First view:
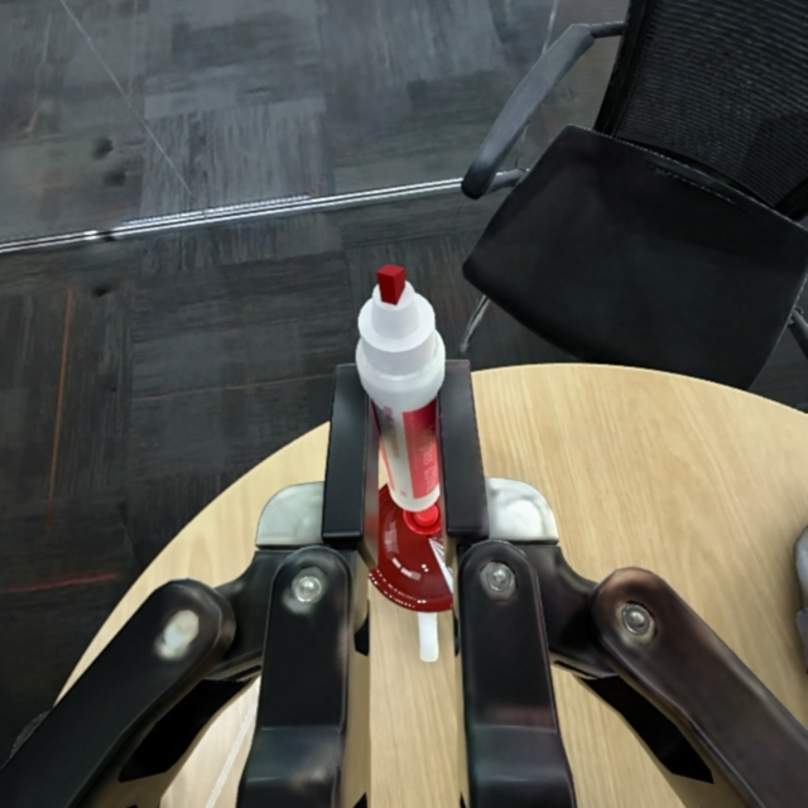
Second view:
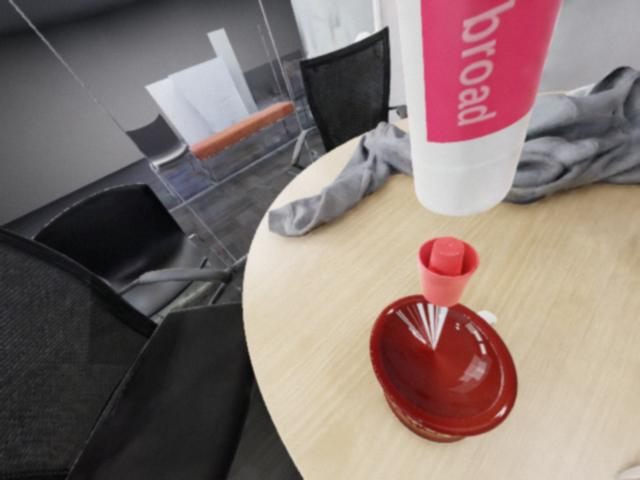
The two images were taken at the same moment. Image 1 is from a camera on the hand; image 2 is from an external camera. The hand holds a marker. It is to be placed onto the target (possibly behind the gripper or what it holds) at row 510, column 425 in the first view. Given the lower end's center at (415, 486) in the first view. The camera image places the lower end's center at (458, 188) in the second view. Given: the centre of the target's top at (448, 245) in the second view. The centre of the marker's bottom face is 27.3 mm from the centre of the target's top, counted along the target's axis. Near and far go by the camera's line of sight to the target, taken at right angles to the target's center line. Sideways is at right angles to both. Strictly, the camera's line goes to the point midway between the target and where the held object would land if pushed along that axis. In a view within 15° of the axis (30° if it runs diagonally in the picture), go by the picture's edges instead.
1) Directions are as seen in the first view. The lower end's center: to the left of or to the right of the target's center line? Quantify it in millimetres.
3.5 mm left
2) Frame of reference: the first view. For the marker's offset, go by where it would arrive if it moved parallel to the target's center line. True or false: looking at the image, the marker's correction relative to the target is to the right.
True
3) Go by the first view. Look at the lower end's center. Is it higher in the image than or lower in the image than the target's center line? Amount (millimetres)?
6.0 mm higher
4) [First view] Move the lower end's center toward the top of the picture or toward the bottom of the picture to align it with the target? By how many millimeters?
6.0 mm down
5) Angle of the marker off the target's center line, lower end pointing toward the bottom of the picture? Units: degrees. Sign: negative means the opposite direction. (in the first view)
8
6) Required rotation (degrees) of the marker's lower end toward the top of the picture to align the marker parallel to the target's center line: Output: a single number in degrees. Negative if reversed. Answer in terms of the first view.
8
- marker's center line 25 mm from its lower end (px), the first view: (412, 464)
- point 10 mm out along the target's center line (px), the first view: (425, 508)
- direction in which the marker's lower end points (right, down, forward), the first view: [0.05, 0.44, 0.90]
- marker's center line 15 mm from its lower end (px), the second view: (463, 125)
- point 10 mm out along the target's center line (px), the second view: (452, 223)
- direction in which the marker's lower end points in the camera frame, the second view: [0.40, 0.60, 0.70]
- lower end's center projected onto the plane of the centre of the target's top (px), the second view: (445, 261)
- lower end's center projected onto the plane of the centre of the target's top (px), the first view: (416, 495)
